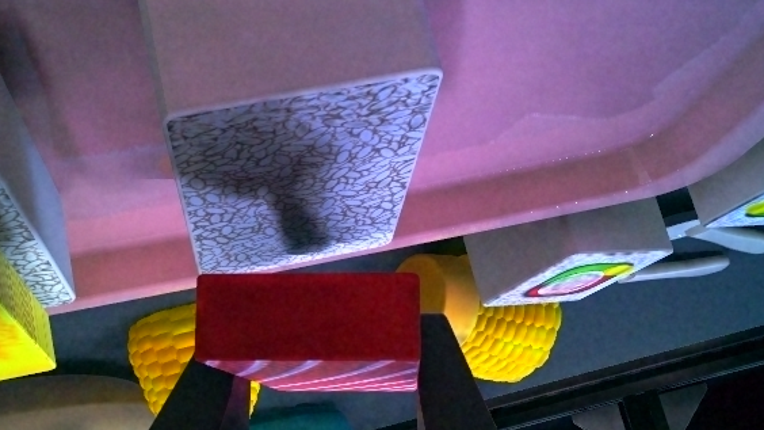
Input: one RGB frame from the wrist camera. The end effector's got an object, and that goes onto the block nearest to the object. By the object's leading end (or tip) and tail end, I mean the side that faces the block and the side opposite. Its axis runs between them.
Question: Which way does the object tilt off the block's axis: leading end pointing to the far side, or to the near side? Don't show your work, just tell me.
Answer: Near side
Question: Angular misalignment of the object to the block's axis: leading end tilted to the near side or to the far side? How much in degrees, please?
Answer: 7.3° to the near side
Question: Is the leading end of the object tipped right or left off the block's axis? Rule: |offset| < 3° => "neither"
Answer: Right
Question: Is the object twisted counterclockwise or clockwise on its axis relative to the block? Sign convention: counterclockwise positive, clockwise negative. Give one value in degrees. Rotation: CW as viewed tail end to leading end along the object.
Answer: 8.1
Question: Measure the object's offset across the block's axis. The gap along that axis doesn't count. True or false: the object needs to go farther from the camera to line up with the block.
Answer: True
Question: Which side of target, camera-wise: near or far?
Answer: Near.
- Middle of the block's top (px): (300, 195)
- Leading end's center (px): (331, 312)
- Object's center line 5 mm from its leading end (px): (330, 347)
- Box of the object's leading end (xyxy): [191, 271, 420, 337]
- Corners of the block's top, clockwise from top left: (156, 117), (451, 65), (392, 245), (198, 284)
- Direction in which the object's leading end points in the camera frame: [0.01, -0.98, 0.18]
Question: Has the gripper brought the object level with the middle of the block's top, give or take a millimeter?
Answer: No
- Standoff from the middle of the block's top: 20.6 mm
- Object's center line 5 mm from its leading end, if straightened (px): (338, 345)
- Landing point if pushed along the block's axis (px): (301, 184)
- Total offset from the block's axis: 4.6 mm
